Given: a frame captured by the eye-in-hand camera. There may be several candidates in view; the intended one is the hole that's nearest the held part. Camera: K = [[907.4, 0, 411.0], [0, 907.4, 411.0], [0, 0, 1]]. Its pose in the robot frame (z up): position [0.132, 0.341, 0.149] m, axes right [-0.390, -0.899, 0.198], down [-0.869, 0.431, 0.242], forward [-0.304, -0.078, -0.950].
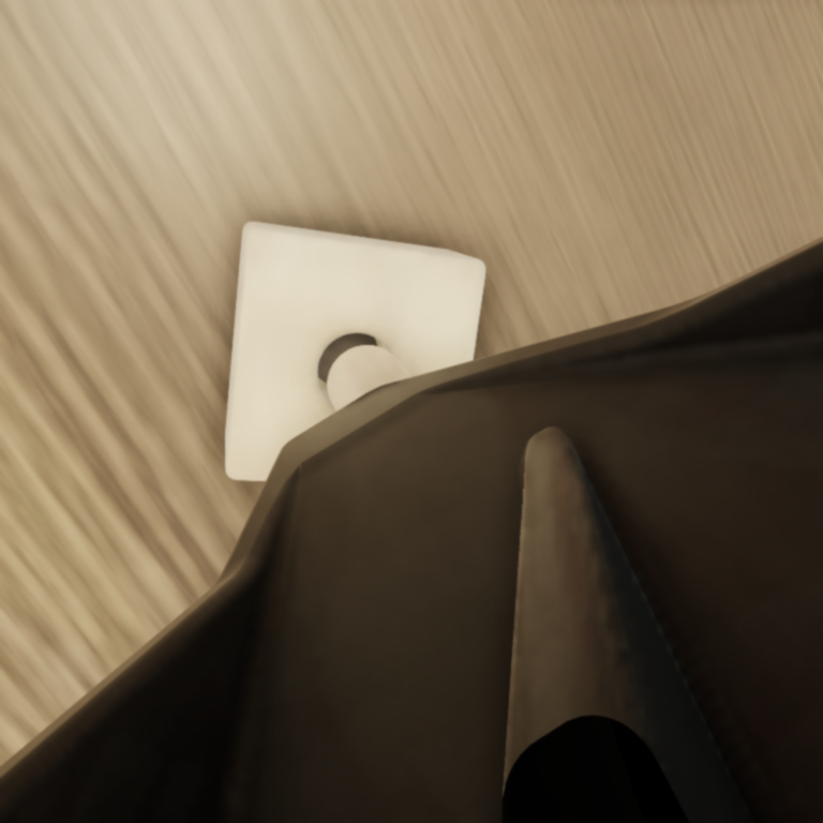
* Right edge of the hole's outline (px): (396, 371)
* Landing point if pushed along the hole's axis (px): (359, 373)
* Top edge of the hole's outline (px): (356, 333)
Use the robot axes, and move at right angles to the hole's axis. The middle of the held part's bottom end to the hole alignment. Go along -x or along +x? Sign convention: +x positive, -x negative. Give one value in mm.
0.2
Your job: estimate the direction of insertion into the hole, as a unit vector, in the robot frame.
[0.00, 0.00, -1.00]
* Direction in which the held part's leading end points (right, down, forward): [-0.24, -0.32, 0.92]
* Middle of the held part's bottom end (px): (364, 381)
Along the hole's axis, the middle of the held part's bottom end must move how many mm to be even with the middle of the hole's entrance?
Hard to tell from nearly end-on: roughly 0 to 11 mm. A side view would settle it.
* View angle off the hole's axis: 14°
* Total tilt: 5°
